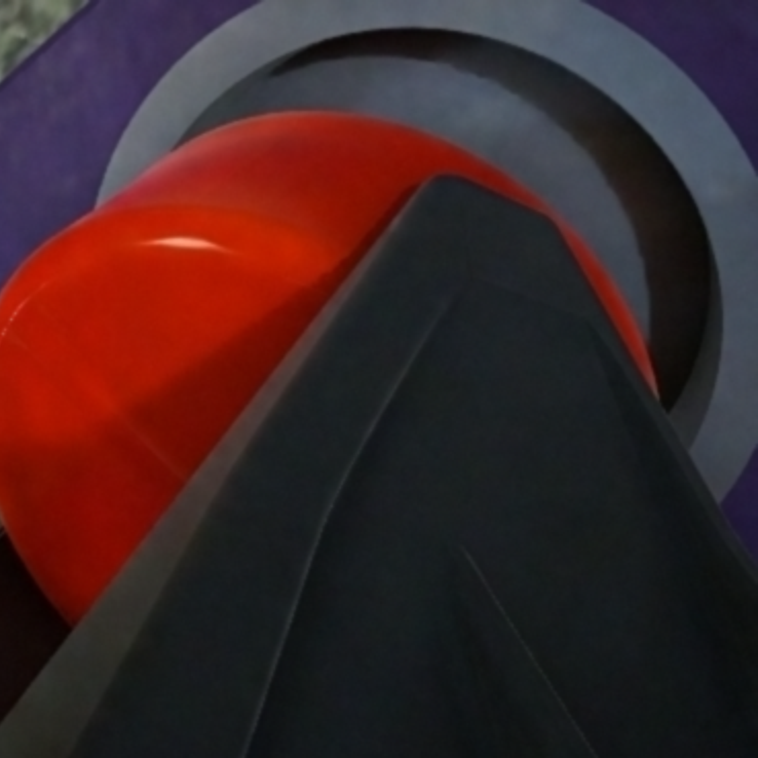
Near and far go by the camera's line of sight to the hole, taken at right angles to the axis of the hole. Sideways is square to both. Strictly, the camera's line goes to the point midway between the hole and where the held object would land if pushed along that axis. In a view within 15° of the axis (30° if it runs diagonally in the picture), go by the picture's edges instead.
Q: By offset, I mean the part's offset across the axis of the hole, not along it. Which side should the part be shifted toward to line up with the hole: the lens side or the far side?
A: the lens side
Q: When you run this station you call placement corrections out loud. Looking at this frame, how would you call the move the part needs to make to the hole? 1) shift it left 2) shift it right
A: 2
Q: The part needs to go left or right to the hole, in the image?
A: Right
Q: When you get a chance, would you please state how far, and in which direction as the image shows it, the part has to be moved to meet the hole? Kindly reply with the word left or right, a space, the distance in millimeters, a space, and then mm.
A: right 1.5 mm
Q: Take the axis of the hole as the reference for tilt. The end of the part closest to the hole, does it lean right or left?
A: It leans right.
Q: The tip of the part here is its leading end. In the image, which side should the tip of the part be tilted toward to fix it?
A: Left
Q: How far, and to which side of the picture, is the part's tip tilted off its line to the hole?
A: 5° to the right
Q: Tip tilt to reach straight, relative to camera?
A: 12° away from the camera.
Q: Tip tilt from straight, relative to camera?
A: 12° toward the camera.
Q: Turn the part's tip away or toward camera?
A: away
